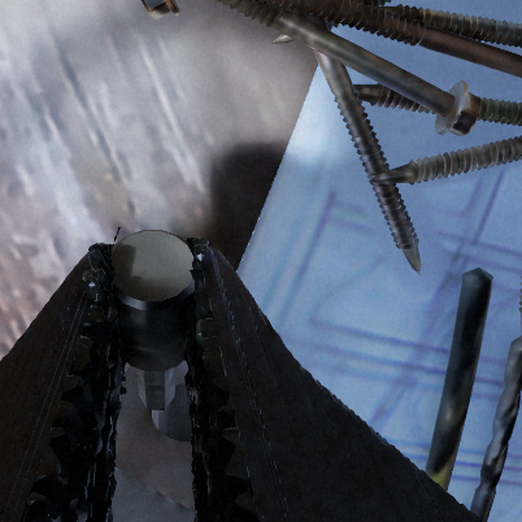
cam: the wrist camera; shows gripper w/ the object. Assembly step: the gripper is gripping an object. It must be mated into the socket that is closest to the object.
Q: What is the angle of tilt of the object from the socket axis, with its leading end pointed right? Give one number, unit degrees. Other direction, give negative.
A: +0.1
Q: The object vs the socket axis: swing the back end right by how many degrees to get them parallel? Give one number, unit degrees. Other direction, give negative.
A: +0.1
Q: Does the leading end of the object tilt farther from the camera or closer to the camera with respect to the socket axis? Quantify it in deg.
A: 12.2 deg farther
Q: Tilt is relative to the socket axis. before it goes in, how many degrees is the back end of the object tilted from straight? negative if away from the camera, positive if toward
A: +12.2°
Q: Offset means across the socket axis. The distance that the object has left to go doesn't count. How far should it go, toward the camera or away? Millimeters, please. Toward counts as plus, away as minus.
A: +1 mm
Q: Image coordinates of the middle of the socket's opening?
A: (188, 411)
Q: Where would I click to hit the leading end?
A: (157, 397)
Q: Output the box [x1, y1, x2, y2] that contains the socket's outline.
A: [151, 383, 224, 441]
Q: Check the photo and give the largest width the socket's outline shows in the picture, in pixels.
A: 73
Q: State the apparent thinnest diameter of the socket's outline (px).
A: 58
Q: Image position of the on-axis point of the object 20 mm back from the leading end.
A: (155, 353)
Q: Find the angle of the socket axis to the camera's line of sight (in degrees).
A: 32.3
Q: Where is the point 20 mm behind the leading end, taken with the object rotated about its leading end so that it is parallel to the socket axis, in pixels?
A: (156, 331)
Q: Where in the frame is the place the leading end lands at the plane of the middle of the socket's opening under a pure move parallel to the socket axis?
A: (157, 405)
